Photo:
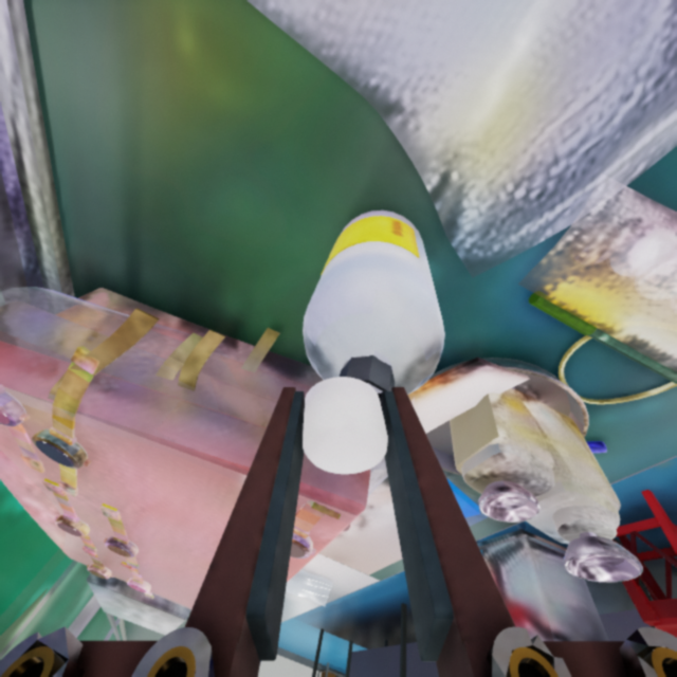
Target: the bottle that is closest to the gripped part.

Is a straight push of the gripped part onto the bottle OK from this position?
No. Swing the gripped part's rear end 12 degrees to the left, pivoting on its leading end. Shift the gripped part 7.4 mm to the right and 1.8 mm away from the viewer. Then push it straight on.
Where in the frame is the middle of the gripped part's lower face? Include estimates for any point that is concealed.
[341, 405]
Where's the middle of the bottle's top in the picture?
[362, 402]
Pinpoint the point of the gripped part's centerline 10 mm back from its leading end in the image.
[342, 427]
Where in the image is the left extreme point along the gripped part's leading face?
[303, 402]
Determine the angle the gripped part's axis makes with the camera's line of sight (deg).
47 degrees
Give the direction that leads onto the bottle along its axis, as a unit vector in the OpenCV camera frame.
[0.20, -0.55, 0.81]
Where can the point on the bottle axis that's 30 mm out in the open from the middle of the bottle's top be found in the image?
[349, 474]
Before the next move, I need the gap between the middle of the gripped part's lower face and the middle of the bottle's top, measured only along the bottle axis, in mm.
5.7 mm
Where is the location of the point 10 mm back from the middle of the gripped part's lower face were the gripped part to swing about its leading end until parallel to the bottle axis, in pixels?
[336, 426]
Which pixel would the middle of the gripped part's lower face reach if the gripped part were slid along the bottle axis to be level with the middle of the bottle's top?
[344, 394]
